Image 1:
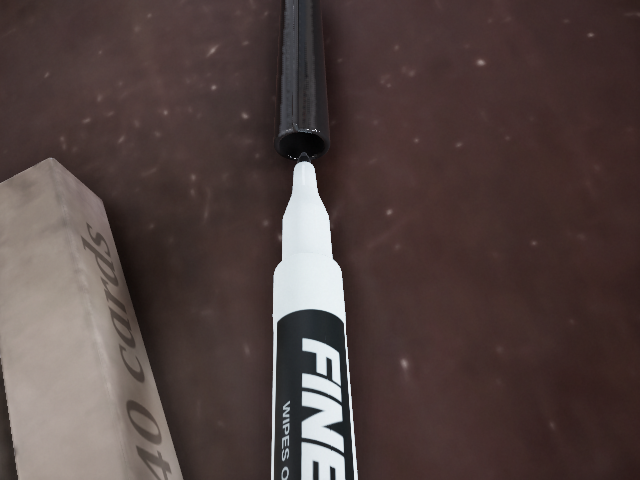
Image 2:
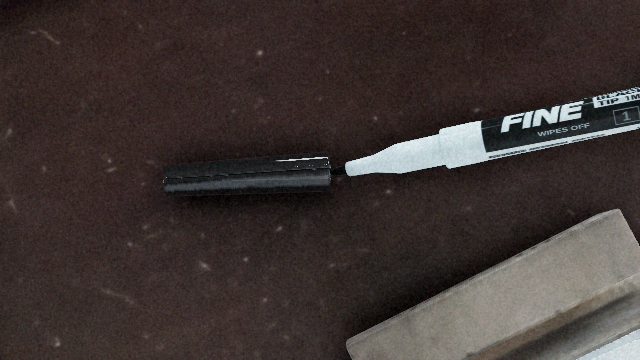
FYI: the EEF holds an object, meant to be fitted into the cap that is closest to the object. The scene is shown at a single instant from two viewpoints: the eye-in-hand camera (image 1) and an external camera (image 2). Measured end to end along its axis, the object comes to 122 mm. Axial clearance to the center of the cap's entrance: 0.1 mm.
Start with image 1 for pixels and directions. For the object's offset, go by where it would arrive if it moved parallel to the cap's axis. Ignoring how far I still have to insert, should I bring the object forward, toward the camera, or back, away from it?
I should bring it forward.
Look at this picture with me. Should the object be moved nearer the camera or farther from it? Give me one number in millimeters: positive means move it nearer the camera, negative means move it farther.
+2 mm
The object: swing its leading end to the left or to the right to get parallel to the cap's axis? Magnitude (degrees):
Right, 0.8 degrees
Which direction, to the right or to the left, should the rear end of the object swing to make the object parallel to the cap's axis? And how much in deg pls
Left, 0.8 degrees
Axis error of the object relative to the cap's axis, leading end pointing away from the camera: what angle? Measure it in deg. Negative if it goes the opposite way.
20.0
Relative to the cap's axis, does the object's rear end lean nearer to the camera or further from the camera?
Nearer
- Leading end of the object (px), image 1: [303, 153]
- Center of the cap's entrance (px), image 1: [301, 146]
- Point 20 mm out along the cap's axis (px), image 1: [302, 237]
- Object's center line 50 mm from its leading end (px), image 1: [311, 363]
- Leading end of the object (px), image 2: [330, 173]
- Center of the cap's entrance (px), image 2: [329, 171]
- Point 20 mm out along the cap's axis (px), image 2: [400, 167]
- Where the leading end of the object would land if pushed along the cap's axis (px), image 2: [329, 173]
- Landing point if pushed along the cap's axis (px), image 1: [303, 152]
